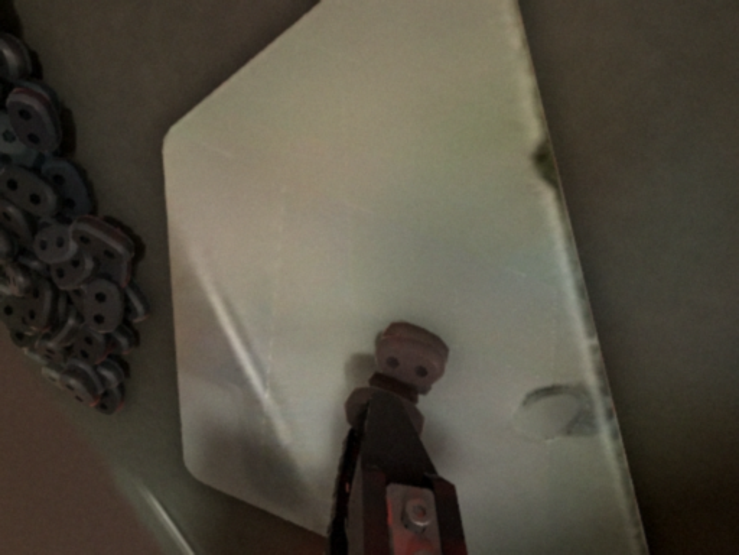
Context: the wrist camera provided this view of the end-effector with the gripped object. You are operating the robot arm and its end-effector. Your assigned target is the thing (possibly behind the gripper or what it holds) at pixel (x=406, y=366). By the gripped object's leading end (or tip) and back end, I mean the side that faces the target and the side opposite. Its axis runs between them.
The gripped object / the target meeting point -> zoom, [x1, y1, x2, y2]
[310, 330, 470, 490]
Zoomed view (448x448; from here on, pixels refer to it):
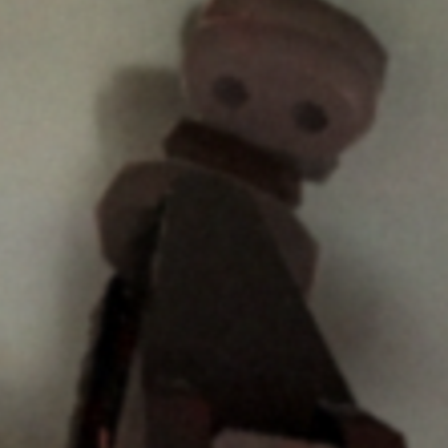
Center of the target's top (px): [268, 104]
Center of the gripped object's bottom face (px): [215, 218]
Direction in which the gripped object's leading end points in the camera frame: [0.29, -0.47, 0.83]
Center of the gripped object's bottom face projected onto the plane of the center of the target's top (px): [270, 106]
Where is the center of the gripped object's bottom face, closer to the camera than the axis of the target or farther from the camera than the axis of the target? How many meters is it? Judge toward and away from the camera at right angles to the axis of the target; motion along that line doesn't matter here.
0.000 m
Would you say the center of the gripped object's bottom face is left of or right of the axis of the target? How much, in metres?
0.000 m
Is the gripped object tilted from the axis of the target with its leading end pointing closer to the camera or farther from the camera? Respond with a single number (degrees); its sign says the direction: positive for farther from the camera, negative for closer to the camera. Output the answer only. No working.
1.2
